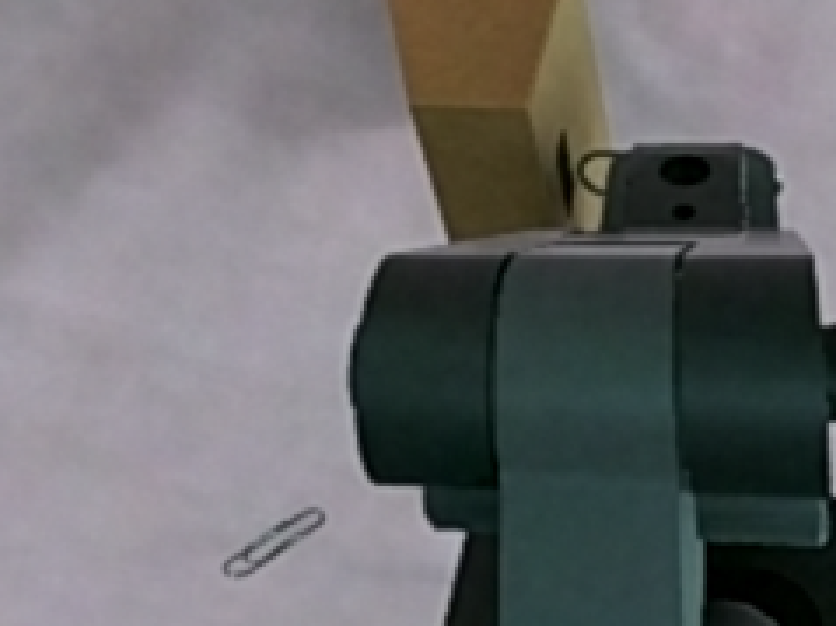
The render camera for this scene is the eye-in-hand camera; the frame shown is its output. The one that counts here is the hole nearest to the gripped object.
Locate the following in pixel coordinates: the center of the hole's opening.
(566, 173)
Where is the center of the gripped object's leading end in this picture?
(577, 172)
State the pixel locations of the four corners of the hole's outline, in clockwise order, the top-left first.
(562, 122), (576, 188), (569, 224), (554, 157)
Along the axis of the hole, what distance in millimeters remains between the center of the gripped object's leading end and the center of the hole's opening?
1.1 mm
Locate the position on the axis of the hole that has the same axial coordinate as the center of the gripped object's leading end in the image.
(573, 174)
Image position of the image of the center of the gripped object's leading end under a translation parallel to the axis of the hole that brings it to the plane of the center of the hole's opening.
(569, 172)
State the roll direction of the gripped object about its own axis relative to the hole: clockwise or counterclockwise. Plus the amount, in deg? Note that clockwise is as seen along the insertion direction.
Hard to tell from this view: probably between 27 degrees clockwise and 2 degrees counterclockwise. A closer look or another angle would help.
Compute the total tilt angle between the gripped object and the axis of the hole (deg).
1 degree
